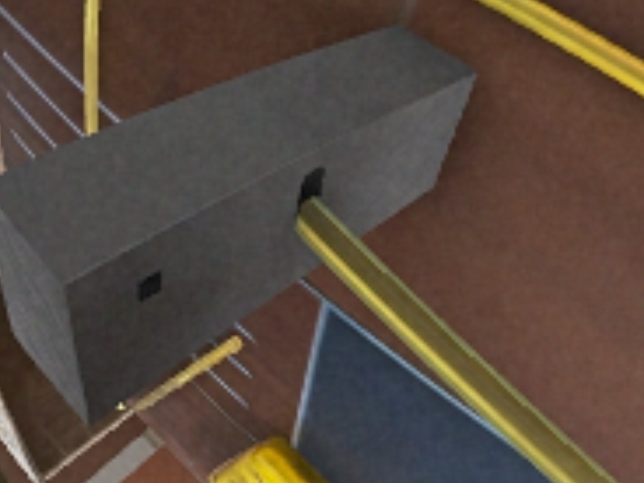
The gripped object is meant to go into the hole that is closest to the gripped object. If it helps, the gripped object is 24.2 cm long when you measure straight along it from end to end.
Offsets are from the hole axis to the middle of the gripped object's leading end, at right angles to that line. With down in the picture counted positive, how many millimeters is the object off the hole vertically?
4.4 mm
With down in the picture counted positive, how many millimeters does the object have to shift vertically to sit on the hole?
-4.4 mm
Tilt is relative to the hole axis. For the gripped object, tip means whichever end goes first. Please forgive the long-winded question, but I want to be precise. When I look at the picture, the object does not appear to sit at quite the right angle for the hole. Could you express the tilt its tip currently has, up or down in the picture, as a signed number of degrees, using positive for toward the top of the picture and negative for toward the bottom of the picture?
+7°
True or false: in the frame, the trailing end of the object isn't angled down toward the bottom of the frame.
False
